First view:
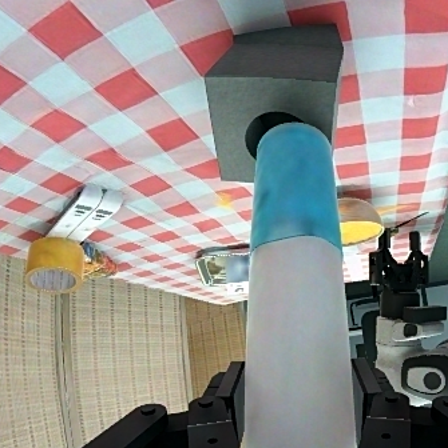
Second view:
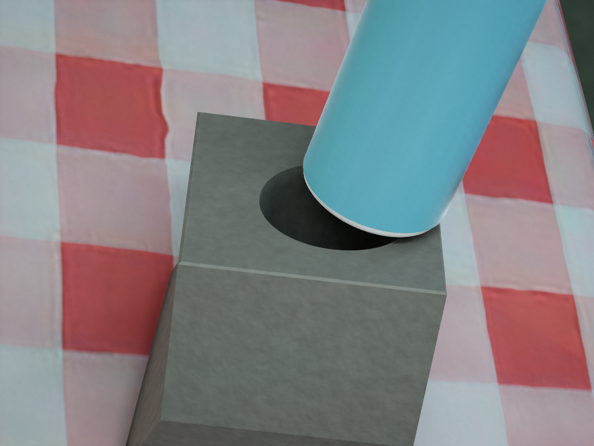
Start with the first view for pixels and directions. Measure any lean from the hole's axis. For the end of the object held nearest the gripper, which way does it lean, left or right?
right
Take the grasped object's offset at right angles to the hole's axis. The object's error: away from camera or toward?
Toward the camera.
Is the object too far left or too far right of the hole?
right
